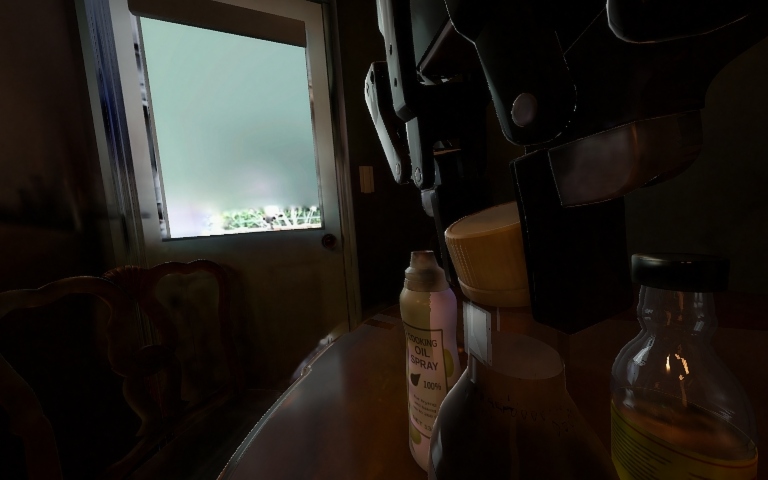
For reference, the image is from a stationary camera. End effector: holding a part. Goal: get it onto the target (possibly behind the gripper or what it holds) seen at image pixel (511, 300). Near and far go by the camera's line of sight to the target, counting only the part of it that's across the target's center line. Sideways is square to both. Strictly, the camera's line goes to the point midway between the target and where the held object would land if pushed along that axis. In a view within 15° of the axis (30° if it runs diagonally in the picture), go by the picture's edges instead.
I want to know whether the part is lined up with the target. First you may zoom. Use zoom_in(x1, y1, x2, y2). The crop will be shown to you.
zoom_in(410, 130, 640, 360)
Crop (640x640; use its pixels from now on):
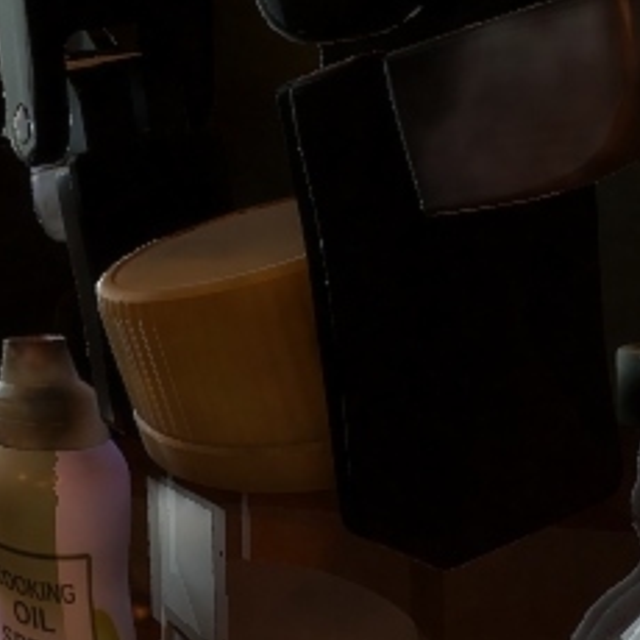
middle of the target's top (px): (281, 473)
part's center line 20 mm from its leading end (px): (246, 236)
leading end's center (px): (297, 405)
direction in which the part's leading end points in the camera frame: [0.37, 0.92, 0.17]
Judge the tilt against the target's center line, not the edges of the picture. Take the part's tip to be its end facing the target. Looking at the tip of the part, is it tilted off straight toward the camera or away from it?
Away
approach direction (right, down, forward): [0.07, 0.99, 0.07]
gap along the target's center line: 7.0 mm
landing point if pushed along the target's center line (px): (299, 467)
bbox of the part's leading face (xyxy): [143, 341, 495, 493]
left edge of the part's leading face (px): (145, 425)
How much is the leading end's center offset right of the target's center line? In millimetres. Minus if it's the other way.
1.7
